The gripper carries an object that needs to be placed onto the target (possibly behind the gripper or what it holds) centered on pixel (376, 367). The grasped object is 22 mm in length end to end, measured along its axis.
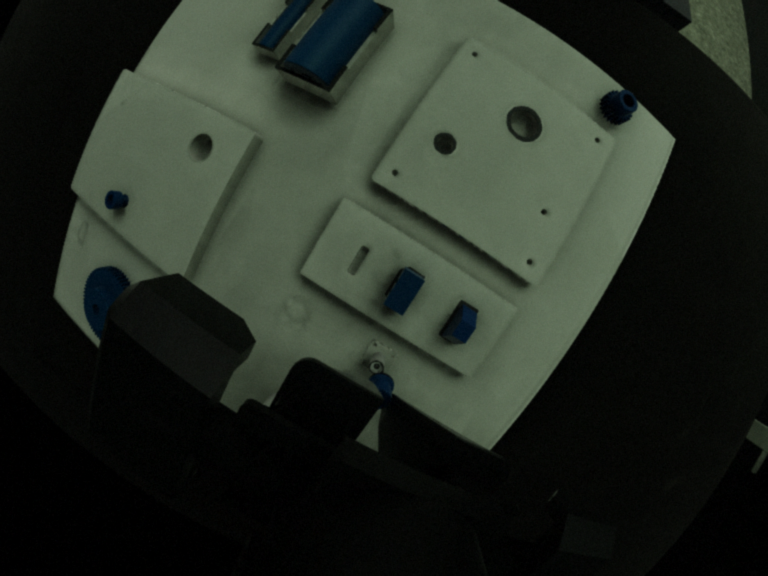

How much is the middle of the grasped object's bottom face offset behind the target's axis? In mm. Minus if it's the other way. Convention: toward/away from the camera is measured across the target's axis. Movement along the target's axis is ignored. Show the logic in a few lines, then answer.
Leading end at [380, 383], target at [376, 367]
Gap along the axis ≈ 8.6 mm
Pushed straight on, it lands at [382, 377]
Its miss has a component of 8.1 px away from the viewer
Scale that way ≈ 1.63 px/mm
Offset = 8.1 / 1.63 = 5.0 mm
=> 5.0
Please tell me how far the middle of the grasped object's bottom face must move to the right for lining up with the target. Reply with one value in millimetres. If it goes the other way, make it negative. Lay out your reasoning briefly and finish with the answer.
Leading end at [380, 383], target at [376, 367]
Gap along the axis ≈ 8.6 mm
Pushed straight on, it lands at [382, 377]
Its miss has a component of 7.5 px to the right
Scale that way ≈ 1.79 px/mm
Offset = 7.5 / 1.79 = 4.2 mm
=> -4.2
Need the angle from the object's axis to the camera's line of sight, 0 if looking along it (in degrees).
33
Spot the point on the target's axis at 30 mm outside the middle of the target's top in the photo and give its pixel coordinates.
[370, 390]
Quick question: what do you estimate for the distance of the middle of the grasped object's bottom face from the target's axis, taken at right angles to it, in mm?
6.5
